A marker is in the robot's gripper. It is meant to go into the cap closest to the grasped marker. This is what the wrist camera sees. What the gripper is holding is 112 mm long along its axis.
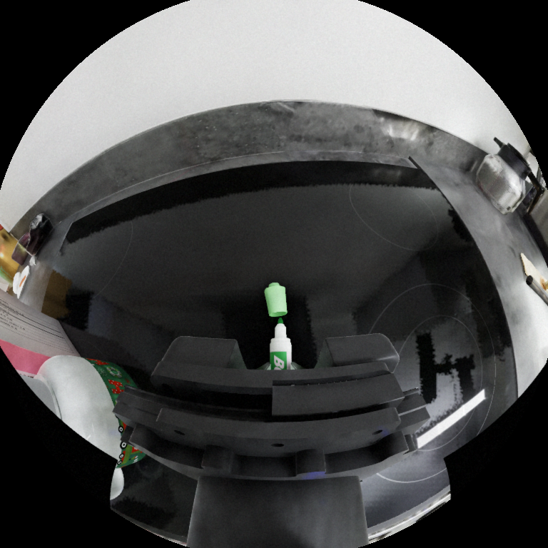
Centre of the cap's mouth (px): (278, 314)
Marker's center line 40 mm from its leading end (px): (280, 364)
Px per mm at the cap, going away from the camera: 0.3
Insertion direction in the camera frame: [-0.13, -0.88, 0.46]
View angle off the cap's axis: 74°
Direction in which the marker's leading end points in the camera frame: [0.00, -0.87, 0.49]
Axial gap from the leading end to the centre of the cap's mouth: 2.9 mm
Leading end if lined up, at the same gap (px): (278, 317)
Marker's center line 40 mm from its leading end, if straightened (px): (287, 363)
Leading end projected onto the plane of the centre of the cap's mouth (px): (279, 314)
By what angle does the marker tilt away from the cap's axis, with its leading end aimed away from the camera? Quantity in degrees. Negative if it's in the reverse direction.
+2
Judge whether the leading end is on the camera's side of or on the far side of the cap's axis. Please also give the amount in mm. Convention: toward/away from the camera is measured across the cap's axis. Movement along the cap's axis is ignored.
Unclear from this view: probably between 5.0 mm to the camera's side and 9.0 mm to the far side. A closer look or another angle would help.
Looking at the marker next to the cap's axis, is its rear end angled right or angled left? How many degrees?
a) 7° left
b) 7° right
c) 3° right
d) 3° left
a
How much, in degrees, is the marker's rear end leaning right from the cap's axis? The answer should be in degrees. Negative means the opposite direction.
-7
